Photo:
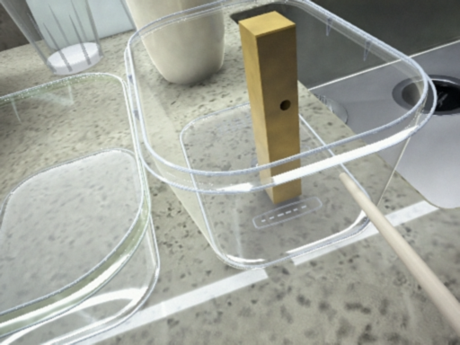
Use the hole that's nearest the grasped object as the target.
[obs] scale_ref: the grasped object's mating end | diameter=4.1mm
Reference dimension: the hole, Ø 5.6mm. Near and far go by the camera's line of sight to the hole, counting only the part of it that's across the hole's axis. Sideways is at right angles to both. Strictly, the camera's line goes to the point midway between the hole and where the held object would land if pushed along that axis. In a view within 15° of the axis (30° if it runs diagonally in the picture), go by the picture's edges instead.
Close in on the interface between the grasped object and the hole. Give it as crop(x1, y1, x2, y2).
crop(230, 80, 410, 260)
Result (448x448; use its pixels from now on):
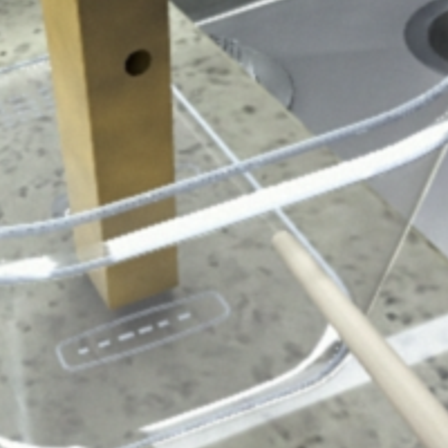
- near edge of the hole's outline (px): [130, 54]

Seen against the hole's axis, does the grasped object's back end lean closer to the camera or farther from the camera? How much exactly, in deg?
farther, 2.1°

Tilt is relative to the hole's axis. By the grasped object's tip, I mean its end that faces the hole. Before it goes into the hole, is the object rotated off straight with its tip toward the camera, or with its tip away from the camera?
It's rotated with its tip toward the camera.

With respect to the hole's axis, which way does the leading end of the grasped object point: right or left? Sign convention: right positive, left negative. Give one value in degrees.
2.6

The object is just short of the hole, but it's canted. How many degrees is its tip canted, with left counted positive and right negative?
-2.6°
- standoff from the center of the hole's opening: 54.5 mm
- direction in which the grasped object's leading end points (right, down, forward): [-0.30, -0.64, 0.71]
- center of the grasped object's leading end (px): [278, 235]
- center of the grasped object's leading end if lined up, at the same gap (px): [294, 229]
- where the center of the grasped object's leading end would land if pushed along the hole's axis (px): [125, 67]
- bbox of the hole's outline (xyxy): [124, 49, 151, 75]
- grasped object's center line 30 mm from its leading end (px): [404, 390]
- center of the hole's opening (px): [138, 63]
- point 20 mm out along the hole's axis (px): [186, 114]
